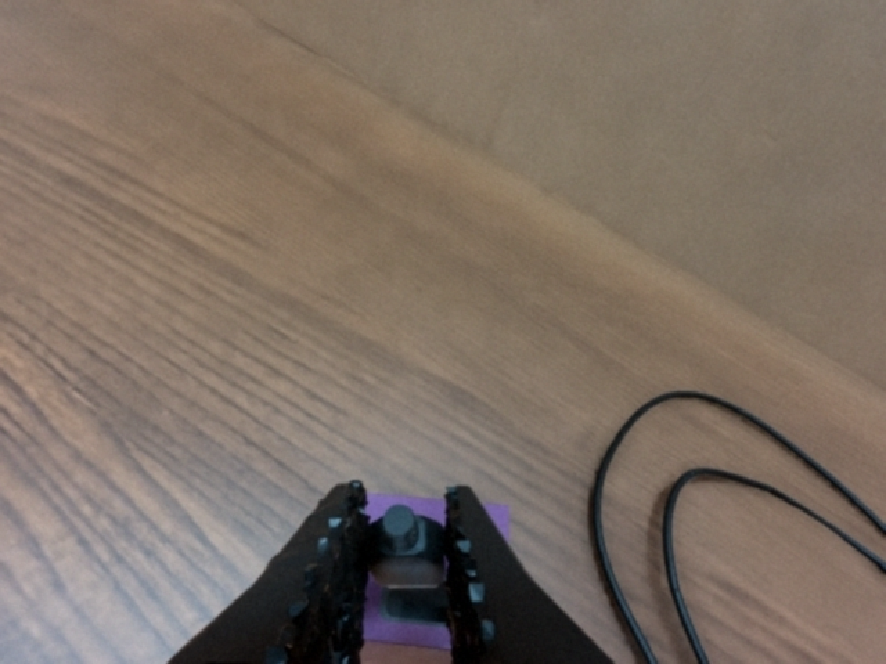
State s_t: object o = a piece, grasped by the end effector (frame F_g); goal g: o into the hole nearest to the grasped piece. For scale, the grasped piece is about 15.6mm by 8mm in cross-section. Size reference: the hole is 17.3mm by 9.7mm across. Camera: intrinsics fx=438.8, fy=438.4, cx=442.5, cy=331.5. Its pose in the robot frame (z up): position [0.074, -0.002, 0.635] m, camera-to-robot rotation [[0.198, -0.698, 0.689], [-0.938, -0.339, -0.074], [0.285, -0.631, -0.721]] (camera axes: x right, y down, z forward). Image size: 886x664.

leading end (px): x=413, y=577
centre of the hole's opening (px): x=420, y=598
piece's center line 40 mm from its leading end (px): x=399, y=525
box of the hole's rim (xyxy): [384, 574, 455, 623]
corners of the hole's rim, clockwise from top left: x=391, y=574, x=455, y=581, x=452, y=623, x=384, y=616
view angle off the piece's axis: 12°
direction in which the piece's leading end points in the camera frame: [0.01, 0.65, 0.76]
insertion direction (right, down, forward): [0.03, 0.71, 0.70]
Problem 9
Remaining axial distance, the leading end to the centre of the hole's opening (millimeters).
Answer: Unclear when looking along the axis: probably 0 to 15 mm. A look from the side would settle it.
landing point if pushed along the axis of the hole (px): x=417, y=592
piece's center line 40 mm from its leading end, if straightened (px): x=395, y=506
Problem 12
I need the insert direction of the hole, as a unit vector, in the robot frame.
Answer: [-0.01, -0.33, -0.95]
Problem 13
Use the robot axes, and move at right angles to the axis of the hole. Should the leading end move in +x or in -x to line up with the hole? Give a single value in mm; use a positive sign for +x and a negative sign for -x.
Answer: -1.2
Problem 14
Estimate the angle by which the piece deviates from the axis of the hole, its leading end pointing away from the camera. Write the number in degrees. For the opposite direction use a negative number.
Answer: 5
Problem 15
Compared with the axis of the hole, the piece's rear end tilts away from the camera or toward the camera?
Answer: toward
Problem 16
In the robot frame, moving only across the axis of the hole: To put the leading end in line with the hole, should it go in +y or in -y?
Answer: -y
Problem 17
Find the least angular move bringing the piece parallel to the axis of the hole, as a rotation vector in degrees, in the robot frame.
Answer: [-2, 4, -1]
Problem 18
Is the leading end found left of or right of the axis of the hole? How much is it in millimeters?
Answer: left, 0.5 mm
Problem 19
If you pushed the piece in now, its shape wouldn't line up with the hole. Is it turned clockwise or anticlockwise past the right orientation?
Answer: It's turned anticlockwise past it.
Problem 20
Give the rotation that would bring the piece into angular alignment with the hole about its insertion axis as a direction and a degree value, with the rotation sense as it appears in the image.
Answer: clockwise 7 deg
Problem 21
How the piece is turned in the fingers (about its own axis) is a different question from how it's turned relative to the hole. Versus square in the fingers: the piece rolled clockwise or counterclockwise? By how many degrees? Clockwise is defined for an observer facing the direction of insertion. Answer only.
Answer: clockwise, 2°
